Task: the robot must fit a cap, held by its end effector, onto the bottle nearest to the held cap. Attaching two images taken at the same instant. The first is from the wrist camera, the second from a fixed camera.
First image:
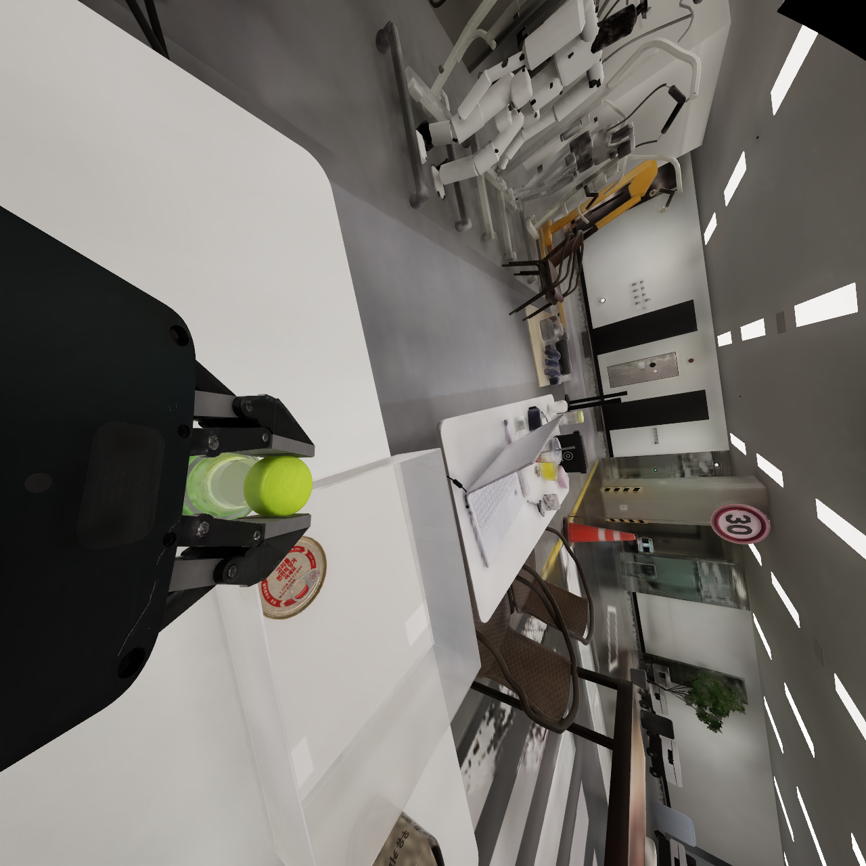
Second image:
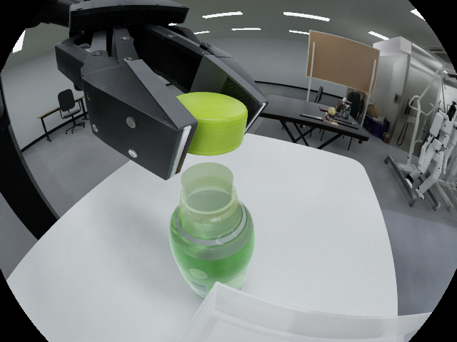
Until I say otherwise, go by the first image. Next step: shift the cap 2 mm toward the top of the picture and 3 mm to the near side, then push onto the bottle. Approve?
No. Swing the cap's back end 9.1° to the near side, pivoting on its leading end. Then make that move, and guide it straight on.
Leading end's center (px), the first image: (273, 485)
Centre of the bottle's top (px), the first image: (246, 482)
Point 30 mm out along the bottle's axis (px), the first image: (272, 480)
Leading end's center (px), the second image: (205, 132)
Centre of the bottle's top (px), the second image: (206, 176)
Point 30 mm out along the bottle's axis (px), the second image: (203, 116)
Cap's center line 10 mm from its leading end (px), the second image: (206, 108)
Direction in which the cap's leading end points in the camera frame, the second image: [-0.13, 0.73, 0.67]
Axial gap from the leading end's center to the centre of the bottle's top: 25 mm
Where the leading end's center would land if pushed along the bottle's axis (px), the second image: (208, 181)
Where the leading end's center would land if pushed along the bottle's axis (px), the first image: (251, 486)
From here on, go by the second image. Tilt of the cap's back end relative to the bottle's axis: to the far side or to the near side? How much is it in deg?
Near side, 7.3°
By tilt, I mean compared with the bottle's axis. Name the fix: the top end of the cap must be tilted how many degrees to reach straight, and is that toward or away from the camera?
7.3 degrees away from the camera
